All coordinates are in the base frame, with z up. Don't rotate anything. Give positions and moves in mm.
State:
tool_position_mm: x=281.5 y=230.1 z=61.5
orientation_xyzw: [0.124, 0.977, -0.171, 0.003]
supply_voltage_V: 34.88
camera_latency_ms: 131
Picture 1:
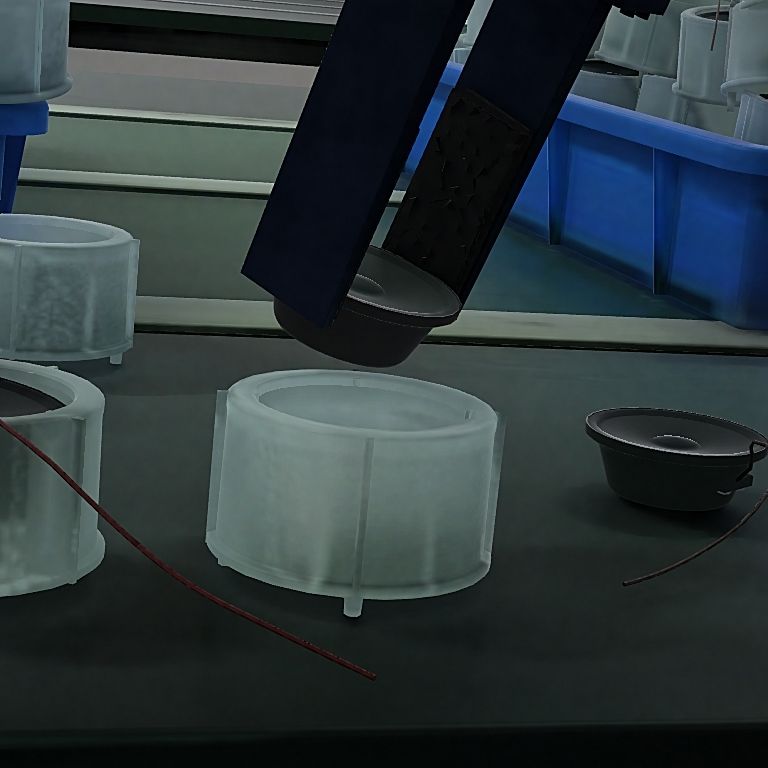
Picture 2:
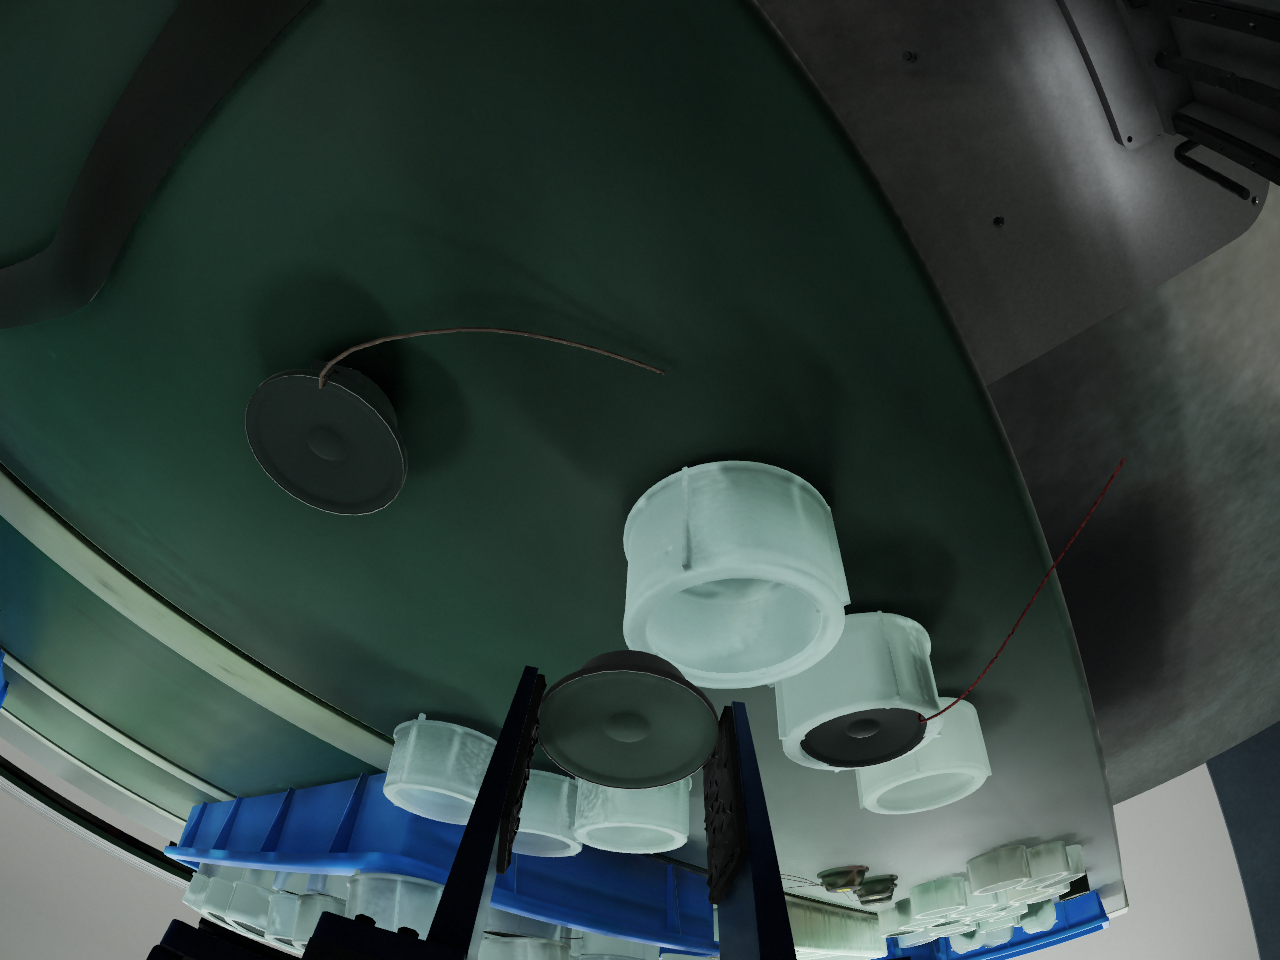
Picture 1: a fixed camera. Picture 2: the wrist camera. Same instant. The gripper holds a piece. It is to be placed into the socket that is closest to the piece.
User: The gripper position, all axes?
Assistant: x=281.5 y=230.1 z=61.5
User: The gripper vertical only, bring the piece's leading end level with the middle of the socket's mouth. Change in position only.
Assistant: x=0.0 y=0.0 z=-6.0
